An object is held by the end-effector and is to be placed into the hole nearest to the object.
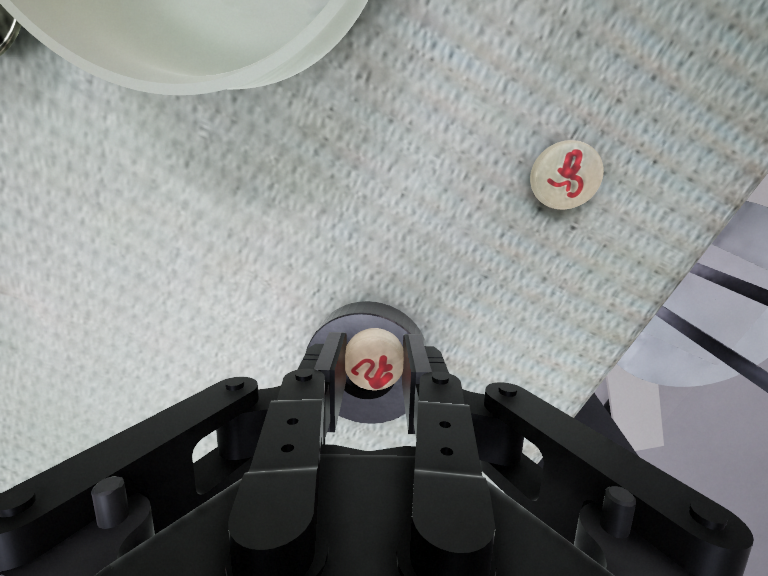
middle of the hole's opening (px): [364, 371]
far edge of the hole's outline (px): [356, 397]
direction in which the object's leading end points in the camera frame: [0.00, -0.33, 0.94]

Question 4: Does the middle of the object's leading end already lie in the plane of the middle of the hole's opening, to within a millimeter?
no
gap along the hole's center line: 7.4 mm
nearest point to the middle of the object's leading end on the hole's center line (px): [362, 380]
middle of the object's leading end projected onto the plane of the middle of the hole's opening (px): [377, 344]
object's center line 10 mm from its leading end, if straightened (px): [371, 364]

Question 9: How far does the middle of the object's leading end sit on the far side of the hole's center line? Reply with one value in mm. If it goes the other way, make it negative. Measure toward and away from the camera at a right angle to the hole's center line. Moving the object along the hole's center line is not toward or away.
-14.9

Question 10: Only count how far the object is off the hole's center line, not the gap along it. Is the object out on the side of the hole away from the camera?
No

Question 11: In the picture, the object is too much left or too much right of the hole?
Too much right

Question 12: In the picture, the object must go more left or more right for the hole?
More left

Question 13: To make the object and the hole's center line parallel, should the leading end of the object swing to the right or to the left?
right

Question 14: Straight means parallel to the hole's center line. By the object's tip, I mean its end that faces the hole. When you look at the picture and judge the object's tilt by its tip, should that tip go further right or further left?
The tip should go further right.
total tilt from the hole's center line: 7°
